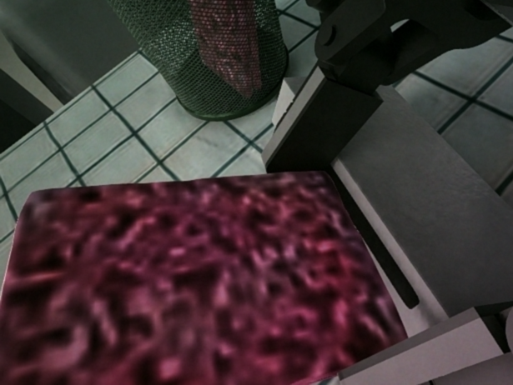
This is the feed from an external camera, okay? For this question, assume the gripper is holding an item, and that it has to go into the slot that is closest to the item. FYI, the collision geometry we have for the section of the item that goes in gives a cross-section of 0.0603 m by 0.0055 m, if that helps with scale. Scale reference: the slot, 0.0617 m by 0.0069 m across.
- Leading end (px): (362, 244)
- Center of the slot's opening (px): (357, 217)
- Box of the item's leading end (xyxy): [327, 171, 412, 346]
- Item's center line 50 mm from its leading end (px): (192, 273)
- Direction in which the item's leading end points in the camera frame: [0.95, -0.09, 0.31]
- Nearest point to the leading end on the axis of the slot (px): (343, 220)
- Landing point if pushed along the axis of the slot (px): (377, 240)

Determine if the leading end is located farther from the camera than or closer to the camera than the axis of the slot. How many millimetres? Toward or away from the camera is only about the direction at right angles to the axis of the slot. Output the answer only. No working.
Closer, 6 mm

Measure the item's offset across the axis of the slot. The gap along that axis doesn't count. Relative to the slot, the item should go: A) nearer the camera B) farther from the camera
B

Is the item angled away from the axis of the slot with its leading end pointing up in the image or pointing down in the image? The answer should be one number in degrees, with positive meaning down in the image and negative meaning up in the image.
6.3

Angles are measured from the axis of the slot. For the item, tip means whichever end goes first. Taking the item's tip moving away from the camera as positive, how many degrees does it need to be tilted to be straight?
4.2°

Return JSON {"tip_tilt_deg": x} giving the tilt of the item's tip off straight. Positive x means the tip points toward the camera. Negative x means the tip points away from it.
{"tip_tilt_deg": 4.2}

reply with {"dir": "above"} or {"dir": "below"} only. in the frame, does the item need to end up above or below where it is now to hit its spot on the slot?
{"dir": "above"}
